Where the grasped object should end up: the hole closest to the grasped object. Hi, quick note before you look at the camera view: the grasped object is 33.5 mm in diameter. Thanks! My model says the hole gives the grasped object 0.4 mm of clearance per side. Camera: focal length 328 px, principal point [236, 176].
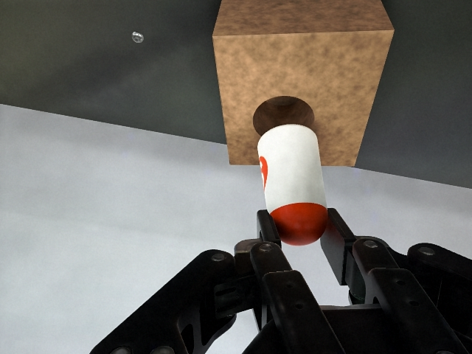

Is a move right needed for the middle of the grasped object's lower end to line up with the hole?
no
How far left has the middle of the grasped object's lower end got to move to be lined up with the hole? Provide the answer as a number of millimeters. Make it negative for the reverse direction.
1.7
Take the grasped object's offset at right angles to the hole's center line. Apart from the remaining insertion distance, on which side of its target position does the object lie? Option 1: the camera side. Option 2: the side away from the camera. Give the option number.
2
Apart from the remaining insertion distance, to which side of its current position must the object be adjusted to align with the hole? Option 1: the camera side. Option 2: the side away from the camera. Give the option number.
1
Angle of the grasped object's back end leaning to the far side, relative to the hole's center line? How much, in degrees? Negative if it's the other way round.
9
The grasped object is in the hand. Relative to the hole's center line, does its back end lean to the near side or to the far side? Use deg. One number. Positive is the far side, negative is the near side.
9
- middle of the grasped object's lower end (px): [286, 141]
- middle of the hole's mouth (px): [283, 121]
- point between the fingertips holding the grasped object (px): [294, 225]
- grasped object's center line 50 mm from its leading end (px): [298, 222]
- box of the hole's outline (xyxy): [252, 95, 314, 143]
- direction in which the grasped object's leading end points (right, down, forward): [-0.04, -0.85, 0.52]
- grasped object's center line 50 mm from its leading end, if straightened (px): [288, 214]
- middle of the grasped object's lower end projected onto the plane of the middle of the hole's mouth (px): [286, 133]
